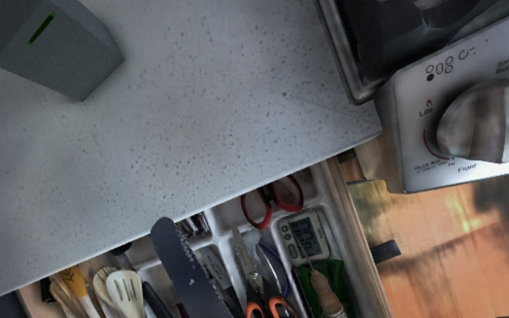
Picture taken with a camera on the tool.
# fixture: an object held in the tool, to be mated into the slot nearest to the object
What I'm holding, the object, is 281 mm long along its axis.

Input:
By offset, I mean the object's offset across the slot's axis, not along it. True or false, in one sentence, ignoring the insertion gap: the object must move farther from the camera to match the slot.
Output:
False, it must not move farther from the camera.
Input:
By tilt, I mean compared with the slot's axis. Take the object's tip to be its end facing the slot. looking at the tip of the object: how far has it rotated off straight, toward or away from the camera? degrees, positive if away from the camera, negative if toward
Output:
+26.6°
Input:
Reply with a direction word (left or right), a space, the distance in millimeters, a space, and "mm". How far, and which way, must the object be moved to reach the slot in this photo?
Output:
left 1.8 mm
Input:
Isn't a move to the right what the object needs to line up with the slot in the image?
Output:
No
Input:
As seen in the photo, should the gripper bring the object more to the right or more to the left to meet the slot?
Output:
It should bring it more to the left.
